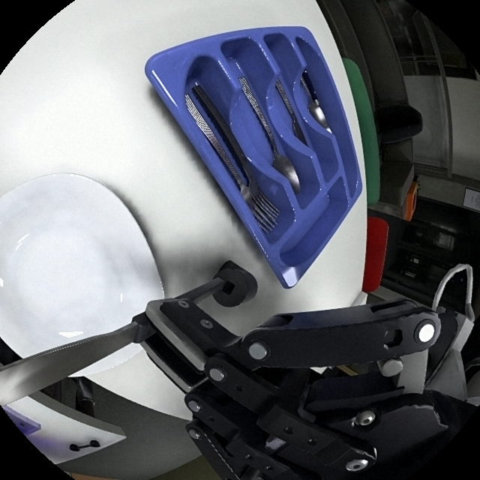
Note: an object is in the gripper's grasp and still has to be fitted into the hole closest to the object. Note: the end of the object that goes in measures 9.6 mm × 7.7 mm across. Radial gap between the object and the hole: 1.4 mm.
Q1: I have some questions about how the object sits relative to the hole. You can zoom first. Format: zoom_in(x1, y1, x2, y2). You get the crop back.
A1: zoom_in(160, 230, 260, 330)
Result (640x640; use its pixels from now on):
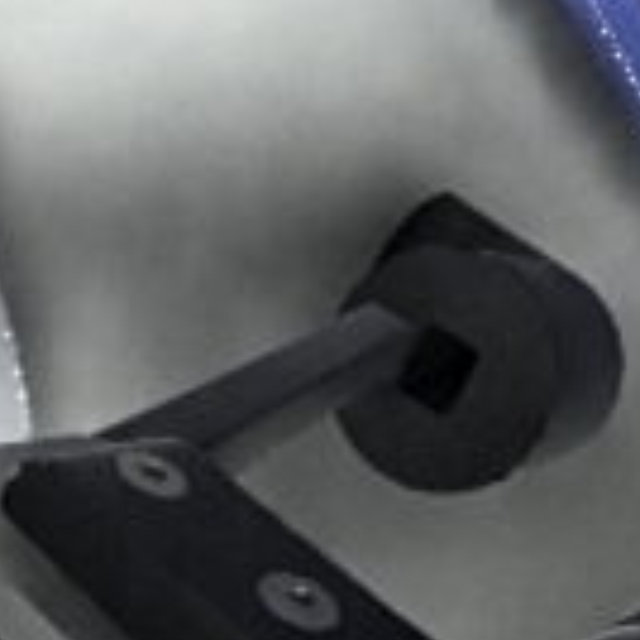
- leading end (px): (380, 338)
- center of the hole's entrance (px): (437, 370)
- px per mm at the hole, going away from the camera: 5.9
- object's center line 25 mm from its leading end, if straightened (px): (302, 338)
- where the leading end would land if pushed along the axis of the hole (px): (427, 338)

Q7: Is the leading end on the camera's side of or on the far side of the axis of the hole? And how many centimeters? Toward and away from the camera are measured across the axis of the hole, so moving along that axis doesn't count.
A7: 0.15 cm to the far side

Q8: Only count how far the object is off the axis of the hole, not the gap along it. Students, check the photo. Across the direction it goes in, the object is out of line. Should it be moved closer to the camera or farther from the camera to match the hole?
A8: Closer

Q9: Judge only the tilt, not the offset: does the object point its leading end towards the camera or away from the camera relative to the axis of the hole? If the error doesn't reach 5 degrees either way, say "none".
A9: none

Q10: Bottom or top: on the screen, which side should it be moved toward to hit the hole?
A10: bottom

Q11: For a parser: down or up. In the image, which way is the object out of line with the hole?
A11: up

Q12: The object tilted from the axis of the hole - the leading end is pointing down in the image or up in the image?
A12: up
